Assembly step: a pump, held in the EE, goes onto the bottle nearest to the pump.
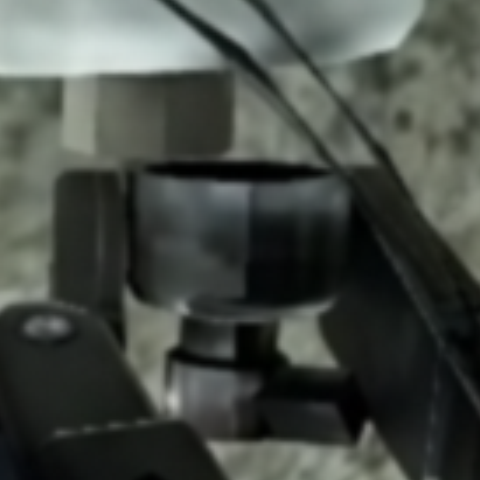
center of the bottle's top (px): (148, 147)
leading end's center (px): (237, 165)
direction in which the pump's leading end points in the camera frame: [0.04, -0.99, -0.13]
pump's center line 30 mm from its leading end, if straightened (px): (227, 421)
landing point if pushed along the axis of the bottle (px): (238, 154)
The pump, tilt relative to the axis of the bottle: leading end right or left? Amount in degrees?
right, 1°
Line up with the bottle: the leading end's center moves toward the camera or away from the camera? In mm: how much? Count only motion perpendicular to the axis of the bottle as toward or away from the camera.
Can't tell exactly from this view: probably between 7 mm toward and 7 mm away. A closer look or another angle would help.
